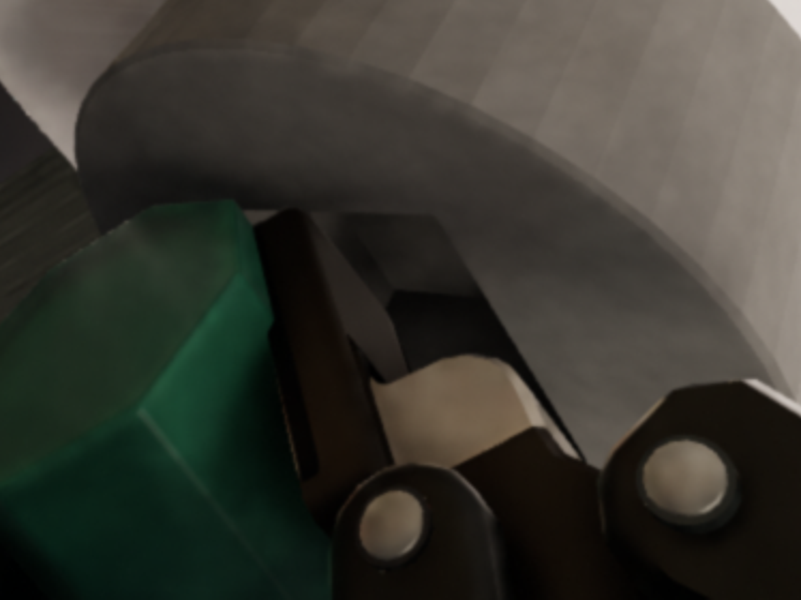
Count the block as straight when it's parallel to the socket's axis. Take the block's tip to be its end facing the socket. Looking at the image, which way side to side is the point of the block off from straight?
Right
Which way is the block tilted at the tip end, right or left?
Right
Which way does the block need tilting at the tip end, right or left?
Left
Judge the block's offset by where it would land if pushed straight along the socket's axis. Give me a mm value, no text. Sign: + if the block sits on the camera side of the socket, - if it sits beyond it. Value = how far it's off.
5.9
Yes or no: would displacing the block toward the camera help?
No
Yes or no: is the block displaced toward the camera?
Yes
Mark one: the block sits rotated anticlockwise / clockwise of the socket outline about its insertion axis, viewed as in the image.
anticlockwise
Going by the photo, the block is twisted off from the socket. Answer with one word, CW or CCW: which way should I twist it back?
CW
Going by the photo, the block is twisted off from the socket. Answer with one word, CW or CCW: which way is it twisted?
CCW
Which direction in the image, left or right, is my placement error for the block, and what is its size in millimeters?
Left, 9.1 mm
